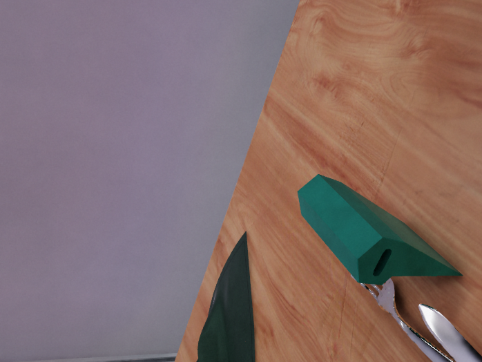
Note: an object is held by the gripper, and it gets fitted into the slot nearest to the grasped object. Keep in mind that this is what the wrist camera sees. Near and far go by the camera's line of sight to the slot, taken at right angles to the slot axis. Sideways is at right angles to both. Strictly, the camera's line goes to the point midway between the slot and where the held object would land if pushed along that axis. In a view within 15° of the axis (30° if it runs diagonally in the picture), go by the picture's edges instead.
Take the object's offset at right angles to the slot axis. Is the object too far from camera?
Yes
